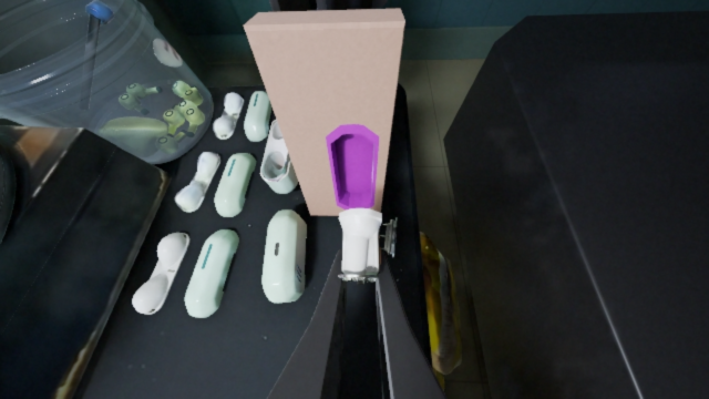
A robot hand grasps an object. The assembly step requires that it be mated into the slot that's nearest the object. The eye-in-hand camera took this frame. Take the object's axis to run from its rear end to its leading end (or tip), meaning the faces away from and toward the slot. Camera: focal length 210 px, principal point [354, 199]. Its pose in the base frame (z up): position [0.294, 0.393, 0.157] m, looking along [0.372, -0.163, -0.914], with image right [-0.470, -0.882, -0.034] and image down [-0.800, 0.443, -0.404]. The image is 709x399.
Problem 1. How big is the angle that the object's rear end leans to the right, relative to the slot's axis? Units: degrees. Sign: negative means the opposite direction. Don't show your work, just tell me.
+1
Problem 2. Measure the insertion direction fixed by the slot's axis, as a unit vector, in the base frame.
[0.85, -0.48, -0.23]
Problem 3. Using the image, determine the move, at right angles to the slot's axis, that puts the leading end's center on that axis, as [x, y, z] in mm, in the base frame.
[2.5, 4.2, 0.4]
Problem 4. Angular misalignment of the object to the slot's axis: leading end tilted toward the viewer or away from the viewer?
toward
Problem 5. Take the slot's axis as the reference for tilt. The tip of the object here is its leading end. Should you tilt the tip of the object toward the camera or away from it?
away
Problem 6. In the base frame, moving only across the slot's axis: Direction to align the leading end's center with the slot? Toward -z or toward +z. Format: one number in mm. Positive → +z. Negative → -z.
+0.4
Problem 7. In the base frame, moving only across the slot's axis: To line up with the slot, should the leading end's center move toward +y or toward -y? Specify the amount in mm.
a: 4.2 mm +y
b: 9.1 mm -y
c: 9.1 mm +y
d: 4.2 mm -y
a
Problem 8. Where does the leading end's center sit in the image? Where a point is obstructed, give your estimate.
[361, 227]
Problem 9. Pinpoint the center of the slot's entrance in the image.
[354, 177]
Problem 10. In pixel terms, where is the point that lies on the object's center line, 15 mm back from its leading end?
[361, 258]
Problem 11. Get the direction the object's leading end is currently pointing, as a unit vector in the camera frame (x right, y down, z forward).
[0.02, -0.92, 0.39]
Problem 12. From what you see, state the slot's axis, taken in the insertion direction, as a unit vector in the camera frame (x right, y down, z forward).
[0.03, -0.80, 0.60]
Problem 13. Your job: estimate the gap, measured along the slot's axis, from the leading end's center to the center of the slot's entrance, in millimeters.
33.2
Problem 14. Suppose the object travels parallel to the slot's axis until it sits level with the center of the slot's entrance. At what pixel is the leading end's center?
[362, 178]
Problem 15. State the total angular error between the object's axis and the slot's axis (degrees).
14
